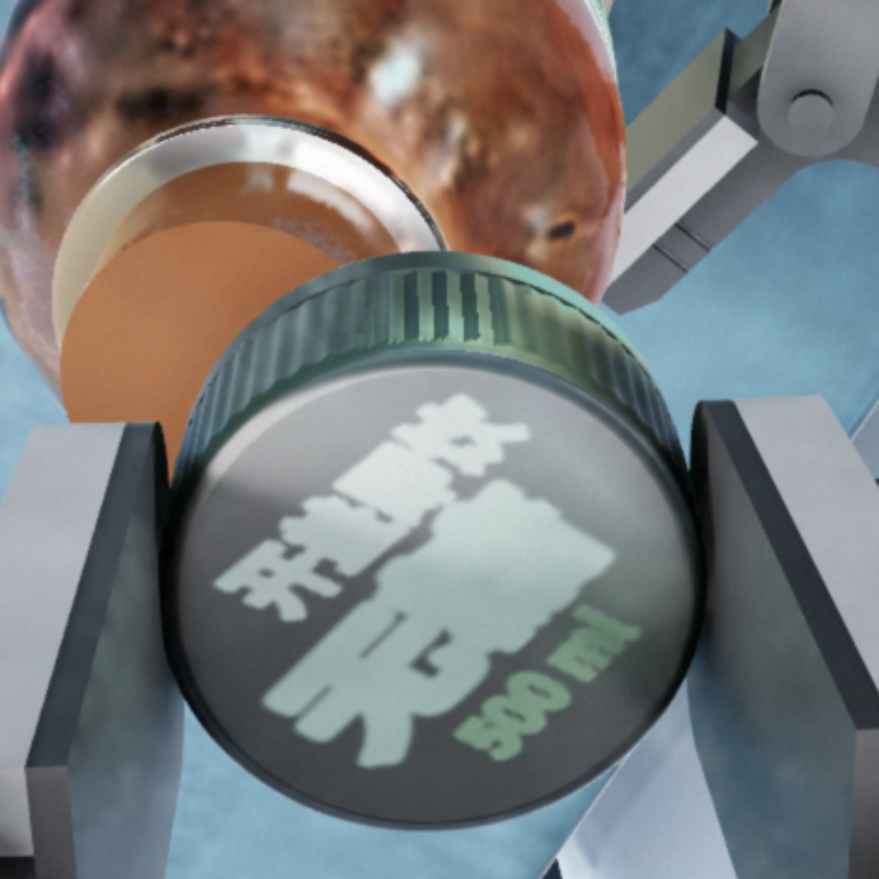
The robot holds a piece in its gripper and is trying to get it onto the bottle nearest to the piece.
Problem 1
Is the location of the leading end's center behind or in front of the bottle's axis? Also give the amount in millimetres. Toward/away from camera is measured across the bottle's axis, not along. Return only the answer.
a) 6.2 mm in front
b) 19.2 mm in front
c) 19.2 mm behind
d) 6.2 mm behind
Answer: a
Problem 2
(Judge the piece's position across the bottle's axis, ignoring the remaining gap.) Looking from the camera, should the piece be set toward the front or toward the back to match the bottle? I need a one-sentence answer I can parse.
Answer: It should be set toward the back.
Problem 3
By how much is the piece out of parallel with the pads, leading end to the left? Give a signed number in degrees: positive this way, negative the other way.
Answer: +0.1
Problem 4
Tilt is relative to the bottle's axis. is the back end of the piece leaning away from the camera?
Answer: no
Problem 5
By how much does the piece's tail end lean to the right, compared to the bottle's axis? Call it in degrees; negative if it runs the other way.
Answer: +3.4
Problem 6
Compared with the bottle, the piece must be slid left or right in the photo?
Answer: Left
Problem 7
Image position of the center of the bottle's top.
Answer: (229, 382)
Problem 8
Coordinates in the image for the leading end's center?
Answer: (429, 485)
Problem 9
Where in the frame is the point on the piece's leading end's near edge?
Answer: (476, 251)
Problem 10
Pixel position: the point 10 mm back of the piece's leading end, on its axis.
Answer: (436, 559)
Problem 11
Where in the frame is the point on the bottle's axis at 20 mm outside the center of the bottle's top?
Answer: (193, 504)
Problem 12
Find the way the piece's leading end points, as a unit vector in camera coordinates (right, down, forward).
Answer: [-0.05, -0.34, 0.94]
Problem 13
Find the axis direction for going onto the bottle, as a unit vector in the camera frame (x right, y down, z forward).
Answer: [0.01, -0.36, 0.93]
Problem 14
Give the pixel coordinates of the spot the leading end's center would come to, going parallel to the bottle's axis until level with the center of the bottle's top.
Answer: (437, 339)
